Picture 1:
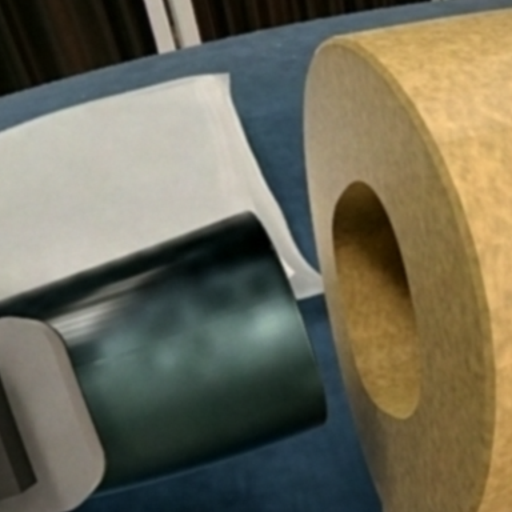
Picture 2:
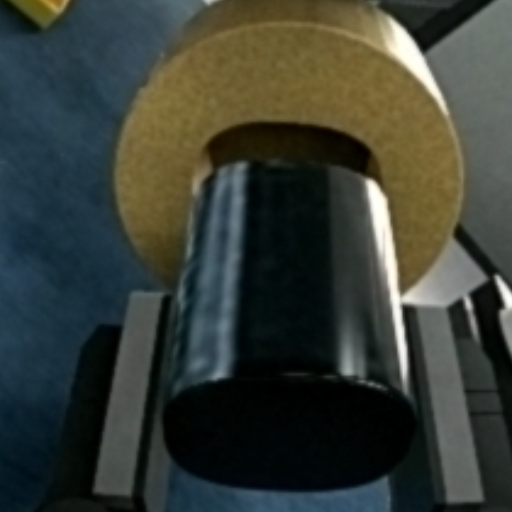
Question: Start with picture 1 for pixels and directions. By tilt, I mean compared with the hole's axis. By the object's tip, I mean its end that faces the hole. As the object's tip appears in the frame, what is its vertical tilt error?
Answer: Tip tilted up
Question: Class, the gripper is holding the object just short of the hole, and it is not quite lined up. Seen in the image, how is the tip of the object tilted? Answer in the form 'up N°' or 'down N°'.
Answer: up 8.7°
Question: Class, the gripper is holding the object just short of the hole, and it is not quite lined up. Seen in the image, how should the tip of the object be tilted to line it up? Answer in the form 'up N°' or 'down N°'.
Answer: down 8.7°
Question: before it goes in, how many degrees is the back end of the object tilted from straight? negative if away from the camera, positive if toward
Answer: +2.1°
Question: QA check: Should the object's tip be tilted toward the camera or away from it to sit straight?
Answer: The tip should be tilted 2.1° toward the camera.
